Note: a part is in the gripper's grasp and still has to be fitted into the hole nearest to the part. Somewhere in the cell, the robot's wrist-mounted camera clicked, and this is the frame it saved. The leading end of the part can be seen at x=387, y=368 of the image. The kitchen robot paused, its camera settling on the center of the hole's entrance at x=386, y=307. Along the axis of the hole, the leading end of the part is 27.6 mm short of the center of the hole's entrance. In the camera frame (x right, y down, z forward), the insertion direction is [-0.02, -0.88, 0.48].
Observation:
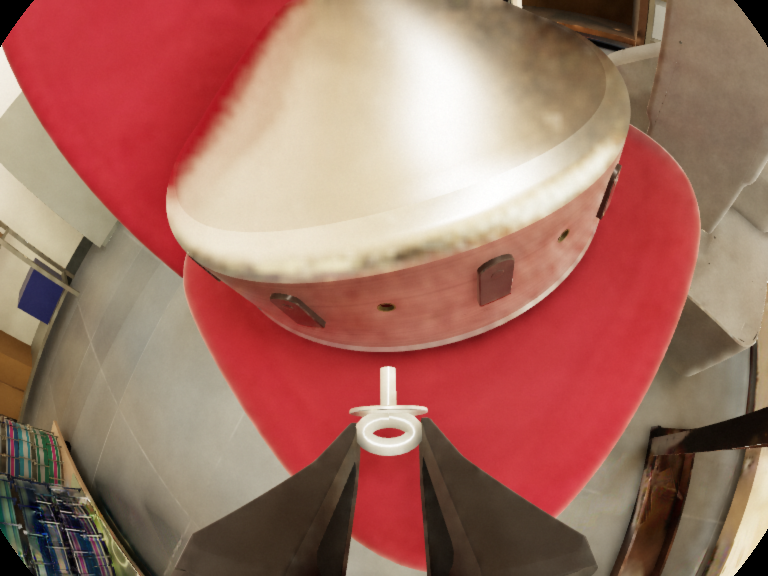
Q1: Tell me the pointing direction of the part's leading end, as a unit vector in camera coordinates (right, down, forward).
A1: [-0.02, -0.88, 0.48]
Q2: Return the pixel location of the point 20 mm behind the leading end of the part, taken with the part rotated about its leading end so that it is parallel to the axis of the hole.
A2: x=389, y=423
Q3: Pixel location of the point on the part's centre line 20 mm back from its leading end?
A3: x=388, y=423
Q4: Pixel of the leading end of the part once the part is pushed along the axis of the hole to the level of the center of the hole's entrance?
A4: x=385, y=300
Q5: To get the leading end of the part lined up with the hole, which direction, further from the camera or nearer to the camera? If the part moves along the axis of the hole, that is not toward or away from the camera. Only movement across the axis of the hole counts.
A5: Further
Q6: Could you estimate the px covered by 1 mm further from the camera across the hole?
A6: 1.0
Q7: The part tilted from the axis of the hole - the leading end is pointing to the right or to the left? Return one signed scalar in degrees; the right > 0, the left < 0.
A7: 0
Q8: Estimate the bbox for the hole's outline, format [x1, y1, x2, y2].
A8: [378, 304, 394, 311]
